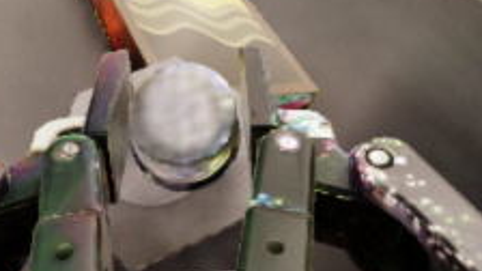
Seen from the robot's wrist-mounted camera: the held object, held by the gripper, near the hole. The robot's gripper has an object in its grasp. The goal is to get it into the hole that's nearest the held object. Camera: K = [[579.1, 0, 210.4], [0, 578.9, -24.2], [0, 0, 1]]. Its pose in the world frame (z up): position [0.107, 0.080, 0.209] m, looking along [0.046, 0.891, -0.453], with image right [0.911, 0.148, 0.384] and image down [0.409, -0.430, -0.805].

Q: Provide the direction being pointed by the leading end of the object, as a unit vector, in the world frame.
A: [0.31, 0.45, -0.84]

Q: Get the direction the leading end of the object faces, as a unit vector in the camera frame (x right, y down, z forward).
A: [0.03, 0.61, 0.79]

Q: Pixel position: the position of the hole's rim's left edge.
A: (99, 164)

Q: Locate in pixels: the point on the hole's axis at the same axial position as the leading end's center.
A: (152, 133)

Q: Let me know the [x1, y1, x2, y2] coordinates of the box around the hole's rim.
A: [99, 99, 213, 205]

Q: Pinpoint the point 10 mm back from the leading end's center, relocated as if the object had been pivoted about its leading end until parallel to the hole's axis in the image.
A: (182, 118)

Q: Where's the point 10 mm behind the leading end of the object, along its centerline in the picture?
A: (183, 122)

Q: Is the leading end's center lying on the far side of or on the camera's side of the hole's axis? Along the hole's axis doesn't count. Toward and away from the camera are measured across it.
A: camera's side

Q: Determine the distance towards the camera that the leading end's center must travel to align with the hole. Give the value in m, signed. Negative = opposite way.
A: -0.004

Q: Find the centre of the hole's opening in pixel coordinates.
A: (156, 148)

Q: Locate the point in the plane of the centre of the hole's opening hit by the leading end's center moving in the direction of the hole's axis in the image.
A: (188, 151)

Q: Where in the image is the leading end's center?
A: (185, 136)

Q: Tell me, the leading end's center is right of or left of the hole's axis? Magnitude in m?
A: 0.009 m right

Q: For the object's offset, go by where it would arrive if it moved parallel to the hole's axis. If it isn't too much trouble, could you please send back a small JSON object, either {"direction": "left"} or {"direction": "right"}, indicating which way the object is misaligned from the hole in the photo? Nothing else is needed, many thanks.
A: {"direction": "right"}

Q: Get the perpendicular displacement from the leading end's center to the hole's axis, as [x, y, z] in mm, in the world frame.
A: [-9.2, 0.0, -4.1]

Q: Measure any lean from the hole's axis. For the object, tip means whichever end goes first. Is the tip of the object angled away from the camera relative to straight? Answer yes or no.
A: yes

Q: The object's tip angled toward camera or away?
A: away
